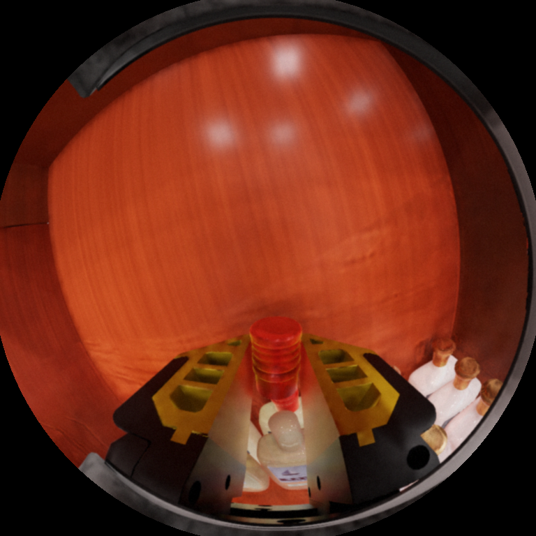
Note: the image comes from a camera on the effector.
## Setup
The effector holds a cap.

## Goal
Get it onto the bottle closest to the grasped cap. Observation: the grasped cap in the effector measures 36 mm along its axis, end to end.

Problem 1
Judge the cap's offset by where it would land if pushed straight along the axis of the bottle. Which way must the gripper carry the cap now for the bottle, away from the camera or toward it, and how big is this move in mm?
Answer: Toward the camera, 2 mm.
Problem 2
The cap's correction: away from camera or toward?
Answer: Toward the camera.
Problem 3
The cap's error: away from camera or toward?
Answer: Away from the camera.
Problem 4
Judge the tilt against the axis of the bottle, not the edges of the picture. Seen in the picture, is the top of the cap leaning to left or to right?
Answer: right
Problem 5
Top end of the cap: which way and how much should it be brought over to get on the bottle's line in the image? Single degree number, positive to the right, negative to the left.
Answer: -12°
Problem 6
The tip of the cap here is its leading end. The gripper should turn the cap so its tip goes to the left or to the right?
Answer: So the tip goes to the right.
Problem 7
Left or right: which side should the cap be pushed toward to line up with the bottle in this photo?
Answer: left
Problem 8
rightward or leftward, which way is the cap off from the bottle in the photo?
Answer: rightward
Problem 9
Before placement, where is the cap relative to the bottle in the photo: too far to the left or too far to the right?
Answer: It's too far to the right.
